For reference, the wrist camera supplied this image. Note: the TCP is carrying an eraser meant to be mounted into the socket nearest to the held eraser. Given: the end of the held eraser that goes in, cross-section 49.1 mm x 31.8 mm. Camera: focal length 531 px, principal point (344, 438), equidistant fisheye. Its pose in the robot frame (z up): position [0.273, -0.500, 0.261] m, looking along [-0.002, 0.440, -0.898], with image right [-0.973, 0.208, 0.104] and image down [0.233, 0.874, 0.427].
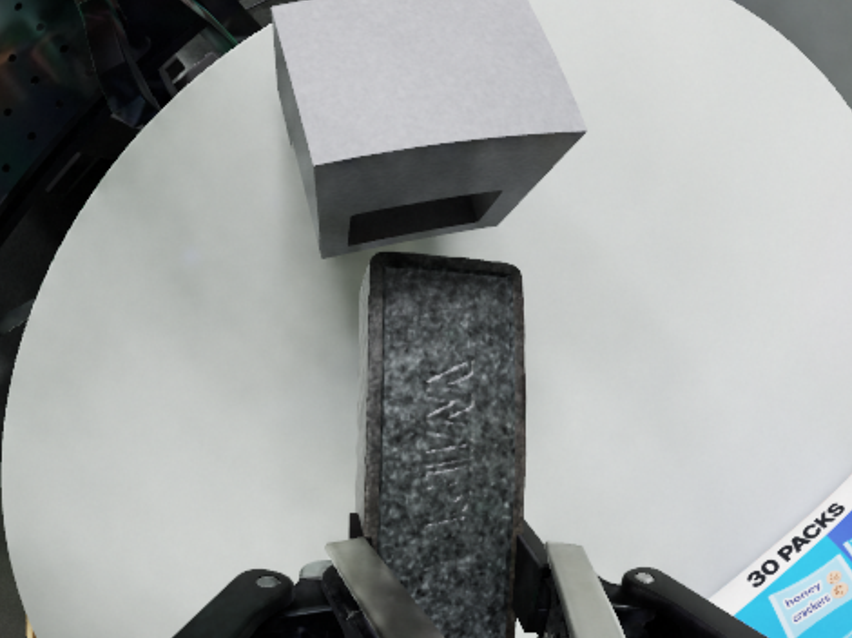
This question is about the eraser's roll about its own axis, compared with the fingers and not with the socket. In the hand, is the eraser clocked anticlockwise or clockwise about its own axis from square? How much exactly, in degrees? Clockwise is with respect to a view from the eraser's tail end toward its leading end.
Clockwise, 3°
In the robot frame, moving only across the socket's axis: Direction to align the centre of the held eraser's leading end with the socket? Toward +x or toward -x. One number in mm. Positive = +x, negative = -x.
0.2
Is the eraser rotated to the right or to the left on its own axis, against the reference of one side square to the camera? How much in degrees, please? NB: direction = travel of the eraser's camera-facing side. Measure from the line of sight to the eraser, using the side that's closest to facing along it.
Right, 14°
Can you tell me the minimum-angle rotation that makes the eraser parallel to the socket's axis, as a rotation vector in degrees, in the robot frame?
[-6, -6, 14]
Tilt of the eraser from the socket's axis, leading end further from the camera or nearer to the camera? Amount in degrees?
Further, 10°
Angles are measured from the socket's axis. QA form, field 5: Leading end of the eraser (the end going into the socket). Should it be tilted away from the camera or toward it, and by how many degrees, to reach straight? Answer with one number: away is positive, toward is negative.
-10°
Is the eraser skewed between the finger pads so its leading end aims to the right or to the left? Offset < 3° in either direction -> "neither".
neither
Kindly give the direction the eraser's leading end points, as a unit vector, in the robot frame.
[-0.26, -0.85, -0.46]
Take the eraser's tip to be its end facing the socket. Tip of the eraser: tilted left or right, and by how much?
Right by 13°
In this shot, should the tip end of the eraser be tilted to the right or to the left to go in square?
It should be tilted to the left.
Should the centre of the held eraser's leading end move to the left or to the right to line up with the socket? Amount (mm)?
Left, 0.2 mm
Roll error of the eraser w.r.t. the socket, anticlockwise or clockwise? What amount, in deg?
Clockwise, 3°
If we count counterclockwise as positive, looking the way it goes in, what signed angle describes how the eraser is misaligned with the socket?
-3°
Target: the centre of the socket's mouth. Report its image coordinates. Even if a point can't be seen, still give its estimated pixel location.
(421, 218)
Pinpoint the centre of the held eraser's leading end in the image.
(436, 271)
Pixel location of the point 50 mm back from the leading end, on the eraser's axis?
(437, 421)
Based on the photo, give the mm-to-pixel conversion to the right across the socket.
2.9
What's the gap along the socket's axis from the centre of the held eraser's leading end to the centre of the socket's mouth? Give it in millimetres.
19.4 mm
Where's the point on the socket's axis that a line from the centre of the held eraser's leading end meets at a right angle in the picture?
(436, 271)
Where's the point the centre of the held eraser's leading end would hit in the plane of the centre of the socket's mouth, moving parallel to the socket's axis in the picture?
(422, 217)
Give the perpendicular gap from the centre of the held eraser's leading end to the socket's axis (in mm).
0.3 mm
